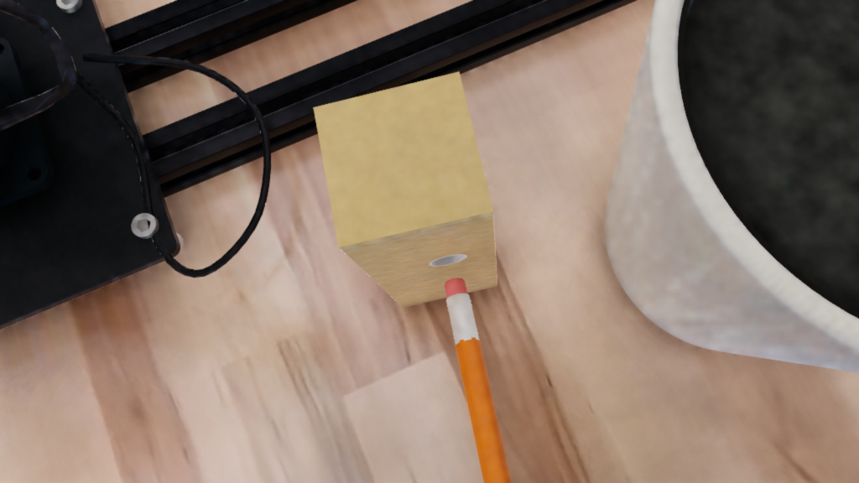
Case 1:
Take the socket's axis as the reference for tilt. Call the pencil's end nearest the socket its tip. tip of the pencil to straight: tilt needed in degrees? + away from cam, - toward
-10°
